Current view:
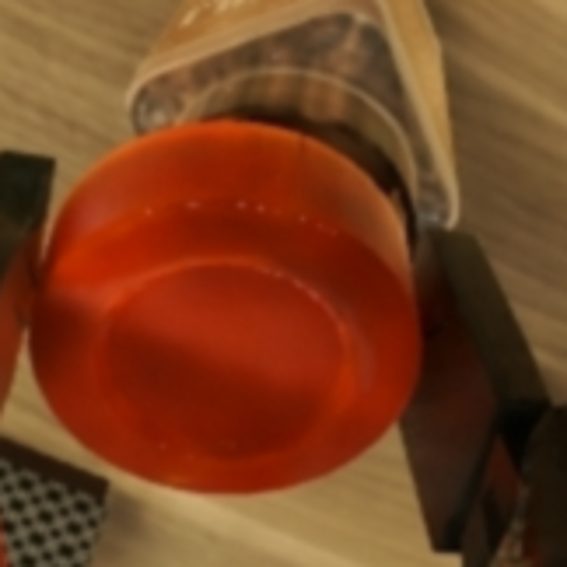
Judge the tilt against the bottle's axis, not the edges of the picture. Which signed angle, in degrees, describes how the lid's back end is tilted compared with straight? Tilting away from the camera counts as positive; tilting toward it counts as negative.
+3°
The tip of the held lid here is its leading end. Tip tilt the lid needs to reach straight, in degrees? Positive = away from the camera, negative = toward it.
+3°
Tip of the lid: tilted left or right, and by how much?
Left by 8°
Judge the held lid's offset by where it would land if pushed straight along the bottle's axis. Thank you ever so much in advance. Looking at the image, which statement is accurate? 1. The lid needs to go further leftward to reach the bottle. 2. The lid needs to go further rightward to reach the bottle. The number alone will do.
2
